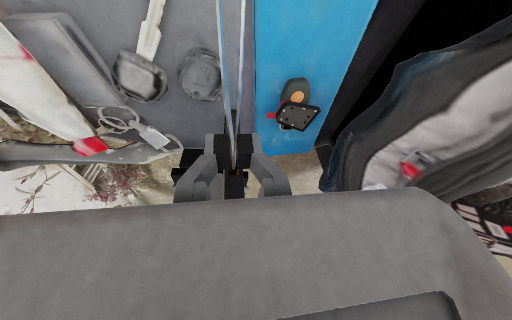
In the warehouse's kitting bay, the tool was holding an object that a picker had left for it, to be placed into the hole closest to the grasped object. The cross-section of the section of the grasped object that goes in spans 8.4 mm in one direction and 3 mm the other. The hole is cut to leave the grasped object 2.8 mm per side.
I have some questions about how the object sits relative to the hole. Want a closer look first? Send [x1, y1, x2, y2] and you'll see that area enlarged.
[180, 110, 280, 210]
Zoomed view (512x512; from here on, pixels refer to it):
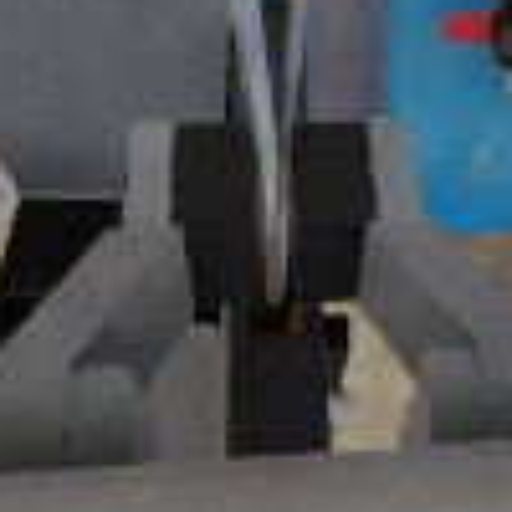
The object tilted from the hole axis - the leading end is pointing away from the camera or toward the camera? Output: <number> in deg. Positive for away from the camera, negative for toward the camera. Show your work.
If it were straight, the object would be seen about 35° from end-on
It's seen about 30° from end-on
Its back end leans 35 - 30 = 5° toward the camera, so its leading end points away from the camera
=> 5
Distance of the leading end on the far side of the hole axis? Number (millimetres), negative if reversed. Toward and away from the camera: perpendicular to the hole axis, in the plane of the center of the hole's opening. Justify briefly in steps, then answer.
Leading end at (277, 290), hole at (276, 295)
Gap along the axis ≈ 1.7 mm
Pushed straight in, it lands at (276, 296)
Its miss has a component of 0.8 px toward the camera
Scale that way ≈ 5.07 px/mm
Offset = 0.8 / 5.07 = 0.2 mm
=> -0.2
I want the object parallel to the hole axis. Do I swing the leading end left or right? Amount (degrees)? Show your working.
Leading end at (277, 290)
50 mm back along its center line: (272, 65)
If it were straight, that would be at (317, 46)
The difference has a component of 40.8 px left
At about 8.94 px/mm, that's 40.8 / 8.94 = 4.6 mm
Its back end leans asin(4.6 / 50) = 5° that way, so its leading end points right
=> 5° left
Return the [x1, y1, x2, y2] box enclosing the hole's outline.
[249, 260, 304, 332]
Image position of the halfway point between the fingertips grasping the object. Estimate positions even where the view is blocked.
(271, 145)
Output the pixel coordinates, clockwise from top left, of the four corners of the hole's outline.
(249, 260), (300, 262), (304, 332), (249, 332)
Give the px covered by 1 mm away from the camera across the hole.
5.1
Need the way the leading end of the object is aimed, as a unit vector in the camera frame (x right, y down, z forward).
[-0.10, 0.54, 0.84]
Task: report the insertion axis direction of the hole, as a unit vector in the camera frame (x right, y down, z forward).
[-0.20, 0.59, 0.78]
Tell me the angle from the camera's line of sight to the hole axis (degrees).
34
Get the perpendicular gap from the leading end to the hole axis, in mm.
0.2
